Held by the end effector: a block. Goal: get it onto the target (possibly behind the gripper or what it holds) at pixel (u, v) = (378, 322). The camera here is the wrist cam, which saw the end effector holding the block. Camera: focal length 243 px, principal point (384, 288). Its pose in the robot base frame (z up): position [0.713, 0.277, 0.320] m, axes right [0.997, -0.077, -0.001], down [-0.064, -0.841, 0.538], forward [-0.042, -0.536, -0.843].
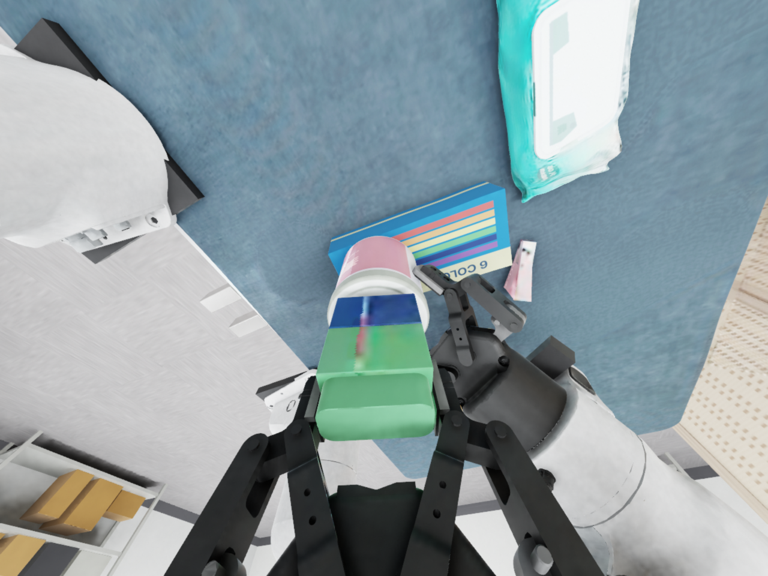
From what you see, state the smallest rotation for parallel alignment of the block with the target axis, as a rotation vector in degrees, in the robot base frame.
[3, -1, 0]
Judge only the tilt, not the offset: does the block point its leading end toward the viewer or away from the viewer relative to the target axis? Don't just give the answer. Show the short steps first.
If it were straight, the block would be seen about 41° from end-on
It's seen about 38° from end-on
Its back end leans 41 - 38 = 3° toward the viewer, so its leading end points away from the viewer
=> away
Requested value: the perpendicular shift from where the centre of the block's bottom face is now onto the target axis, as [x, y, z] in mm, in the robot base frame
[-1.3, -9.0, 0.0]
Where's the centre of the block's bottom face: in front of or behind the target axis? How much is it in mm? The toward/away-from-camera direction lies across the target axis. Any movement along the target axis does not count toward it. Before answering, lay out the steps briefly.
Leading end at (378, 325), target at (378, 322)
Gap along the axis ≈ 15.5 mm
Pushed straight on, it lands at (378, 314)
Its miss has a component of 7.7 px toward the viewer
Scale that way ≈ 0.85 px/mm
Offset = 7.7 / 0.85 = 9.1 mm
=> in front, 9.1 mm
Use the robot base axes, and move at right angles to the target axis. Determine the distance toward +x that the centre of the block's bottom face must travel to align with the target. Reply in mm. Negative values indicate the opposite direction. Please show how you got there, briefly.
Move to the right ≈ -0.3 mm, along [0.99, -0.11, 0.00]
Move away from the viewer ≈ 9.1 mm, along [-0.11, -0.99, 0.00]
x: -0.3 × 0.99 + 9.1 × -0.11 = -1.3 mm
=> -1.3
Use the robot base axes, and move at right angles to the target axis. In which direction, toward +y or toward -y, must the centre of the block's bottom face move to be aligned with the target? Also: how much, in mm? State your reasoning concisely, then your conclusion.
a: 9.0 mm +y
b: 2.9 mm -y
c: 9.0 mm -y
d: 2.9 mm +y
Move to the right ≈ -0.3 mm, along [0.99, -0.11, 0.00]
Move away from the viewer ≈ 9.1 mm, along [-0.11, -0.99, 0.00]
y: -0.3 × -0.11 + 9.1 × -0.99 = -9.0 mm
=> c
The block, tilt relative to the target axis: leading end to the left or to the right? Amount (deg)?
left, 1°
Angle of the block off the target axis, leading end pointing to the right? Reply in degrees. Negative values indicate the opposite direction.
-1
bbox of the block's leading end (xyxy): [337, 292, 414, 354]
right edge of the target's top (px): (429, 323)
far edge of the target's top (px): (377, 357)
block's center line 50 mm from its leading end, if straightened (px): (377, 375)
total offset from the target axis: 9.1 mm
